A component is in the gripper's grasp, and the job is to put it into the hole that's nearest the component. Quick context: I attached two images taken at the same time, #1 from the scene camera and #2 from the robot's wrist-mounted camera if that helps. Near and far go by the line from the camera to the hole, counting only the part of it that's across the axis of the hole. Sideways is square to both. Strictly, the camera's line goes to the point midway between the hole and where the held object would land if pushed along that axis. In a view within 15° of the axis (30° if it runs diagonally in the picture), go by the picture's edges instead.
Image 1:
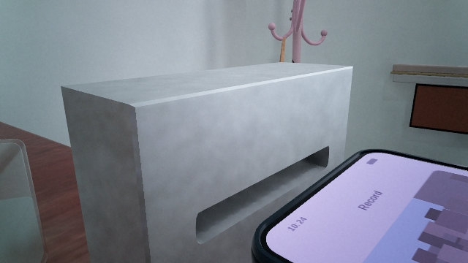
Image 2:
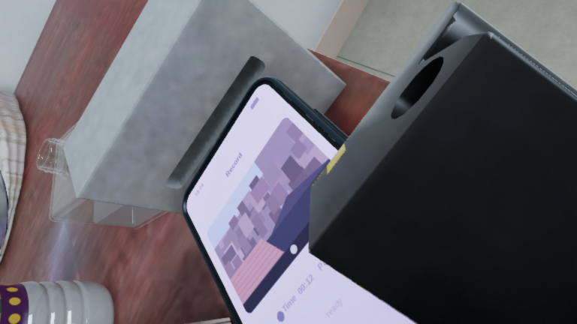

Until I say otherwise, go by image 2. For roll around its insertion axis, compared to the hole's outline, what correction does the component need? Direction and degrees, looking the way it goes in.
Clockwise 5°
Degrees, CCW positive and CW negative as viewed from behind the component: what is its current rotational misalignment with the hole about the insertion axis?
5°
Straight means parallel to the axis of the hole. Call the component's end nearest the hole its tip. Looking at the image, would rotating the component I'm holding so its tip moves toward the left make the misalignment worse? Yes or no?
No
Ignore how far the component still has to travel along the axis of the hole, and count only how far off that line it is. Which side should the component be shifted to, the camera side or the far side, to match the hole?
The far side, 2.0 mm.
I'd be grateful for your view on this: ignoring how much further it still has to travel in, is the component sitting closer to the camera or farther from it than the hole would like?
closer
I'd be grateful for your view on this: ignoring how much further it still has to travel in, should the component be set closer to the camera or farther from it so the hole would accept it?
farther
